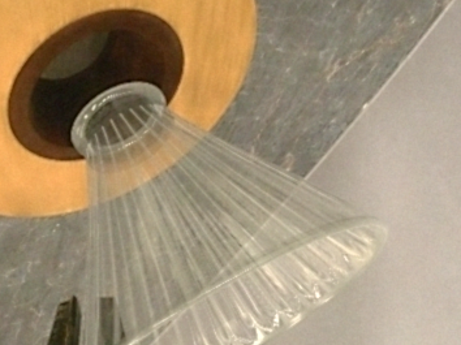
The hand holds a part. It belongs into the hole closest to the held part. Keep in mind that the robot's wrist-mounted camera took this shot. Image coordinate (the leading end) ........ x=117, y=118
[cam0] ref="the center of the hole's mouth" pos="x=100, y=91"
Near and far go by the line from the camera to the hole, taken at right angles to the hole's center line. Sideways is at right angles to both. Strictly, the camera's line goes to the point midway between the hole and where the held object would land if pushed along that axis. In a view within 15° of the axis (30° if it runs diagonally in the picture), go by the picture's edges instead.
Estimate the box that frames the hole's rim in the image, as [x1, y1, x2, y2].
[31, 30, 164, 145]
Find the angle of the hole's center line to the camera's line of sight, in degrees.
47 degrees
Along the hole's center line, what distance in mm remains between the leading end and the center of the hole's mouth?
4 mm
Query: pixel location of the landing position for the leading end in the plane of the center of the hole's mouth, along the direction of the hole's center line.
x=112, y=110
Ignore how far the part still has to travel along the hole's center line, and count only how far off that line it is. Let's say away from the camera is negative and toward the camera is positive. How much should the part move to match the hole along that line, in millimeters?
+11 mm
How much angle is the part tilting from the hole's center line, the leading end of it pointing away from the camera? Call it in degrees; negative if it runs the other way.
-5
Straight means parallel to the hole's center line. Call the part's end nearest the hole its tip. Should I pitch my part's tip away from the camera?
Yes.
